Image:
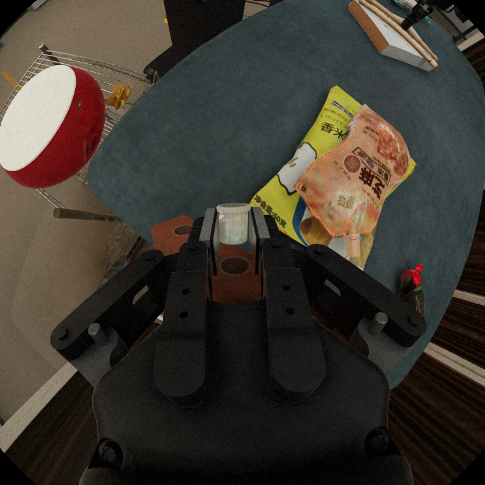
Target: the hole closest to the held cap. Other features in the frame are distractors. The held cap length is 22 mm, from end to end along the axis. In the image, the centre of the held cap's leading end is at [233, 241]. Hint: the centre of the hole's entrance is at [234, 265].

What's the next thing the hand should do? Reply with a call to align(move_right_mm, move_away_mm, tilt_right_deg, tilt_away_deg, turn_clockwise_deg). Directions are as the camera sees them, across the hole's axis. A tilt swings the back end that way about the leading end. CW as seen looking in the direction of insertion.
align(0.1, -0.3, 0, -13, 0)

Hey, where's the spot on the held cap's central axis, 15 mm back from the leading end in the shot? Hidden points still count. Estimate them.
[232, 217]

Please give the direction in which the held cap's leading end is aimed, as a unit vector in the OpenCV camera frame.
[0.02, 0.95, 0.30]

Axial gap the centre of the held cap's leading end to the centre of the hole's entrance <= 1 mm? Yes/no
no

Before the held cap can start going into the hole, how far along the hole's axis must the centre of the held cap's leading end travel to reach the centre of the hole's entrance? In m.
0.0175 m

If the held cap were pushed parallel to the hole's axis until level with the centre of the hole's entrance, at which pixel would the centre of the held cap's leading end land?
[234, 264]

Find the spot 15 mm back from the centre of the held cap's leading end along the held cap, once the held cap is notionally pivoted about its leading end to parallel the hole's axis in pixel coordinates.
[232, 219]
